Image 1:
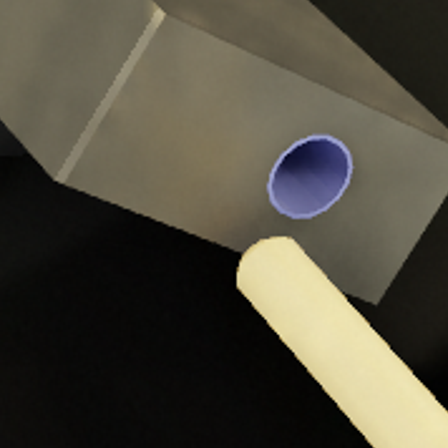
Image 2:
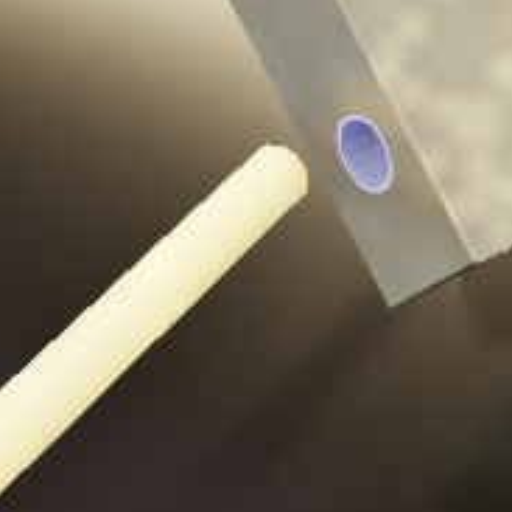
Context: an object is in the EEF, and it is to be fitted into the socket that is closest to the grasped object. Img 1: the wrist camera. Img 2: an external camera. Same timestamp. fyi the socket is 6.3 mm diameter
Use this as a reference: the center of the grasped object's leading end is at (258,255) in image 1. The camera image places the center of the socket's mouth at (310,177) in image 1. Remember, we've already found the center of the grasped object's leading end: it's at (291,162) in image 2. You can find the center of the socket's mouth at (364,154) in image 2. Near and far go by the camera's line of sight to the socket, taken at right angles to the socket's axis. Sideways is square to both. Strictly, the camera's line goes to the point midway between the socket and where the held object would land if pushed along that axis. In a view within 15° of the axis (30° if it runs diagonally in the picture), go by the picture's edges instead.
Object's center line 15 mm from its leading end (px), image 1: (379,393)
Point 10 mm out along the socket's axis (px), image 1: (375,242)
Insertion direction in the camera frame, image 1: [-0.57, -0.54, 0.62]
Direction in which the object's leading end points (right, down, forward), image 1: [-0.64, -0.69, 0.34]
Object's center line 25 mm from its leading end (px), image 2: (91,354)
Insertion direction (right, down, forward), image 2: [0.73, -0.36, 0.59]
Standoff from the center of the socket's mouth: 3 mm
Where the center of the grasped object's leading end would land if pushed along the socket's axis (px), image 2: (315,151)
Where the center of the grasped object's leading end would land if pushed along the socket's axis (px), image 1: (241,237)

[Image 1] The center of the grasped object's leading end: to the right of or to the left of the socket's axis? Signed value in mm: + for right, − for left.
-7

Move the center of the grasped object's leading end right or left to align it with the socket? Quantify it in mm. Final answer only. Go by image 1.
Right, 7 mm

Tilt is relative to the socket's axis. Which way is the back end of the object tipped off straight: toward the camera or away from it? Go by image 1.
The back end is tipped away from the camera.

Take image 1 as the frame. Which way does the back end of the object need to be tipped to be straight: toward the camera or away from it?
The back end needs to be tipped toward the camera.
